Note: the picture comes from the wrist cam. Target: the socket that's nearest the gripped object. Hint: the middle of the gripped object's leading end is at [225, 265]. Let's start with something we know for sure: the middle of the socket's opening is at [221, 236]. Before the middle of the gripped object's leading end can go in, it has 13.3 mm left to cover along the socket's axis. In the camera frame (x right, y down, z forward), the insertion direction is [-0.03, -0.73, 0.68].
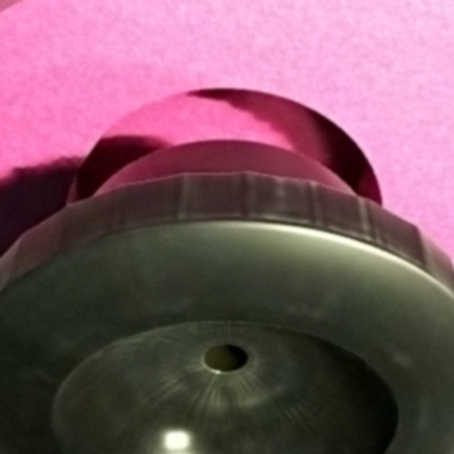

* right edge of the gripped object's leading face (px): [375, 263]
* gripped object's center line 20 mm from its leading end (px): [225, 337]
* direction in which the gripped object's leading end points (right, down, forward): [-0.01, -0.75, 0.67]
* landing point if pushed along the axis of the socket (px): [223, 226]
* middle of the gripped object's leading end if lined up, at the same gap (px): [223, 276]
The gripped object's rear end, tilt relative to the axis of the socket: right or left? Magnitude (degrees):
1 deg left
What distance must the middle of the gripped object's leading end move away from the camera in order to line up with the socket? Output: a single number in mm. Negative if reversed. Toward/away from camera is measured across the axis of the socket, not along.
+3.0
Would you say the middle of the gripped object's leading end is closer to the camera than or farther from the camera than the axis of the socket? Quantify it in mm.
3.0 mm closer
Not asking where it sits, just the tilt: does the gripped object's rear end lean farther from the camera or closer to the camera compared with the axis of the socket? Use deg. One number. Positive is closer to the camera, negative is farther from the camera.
-1
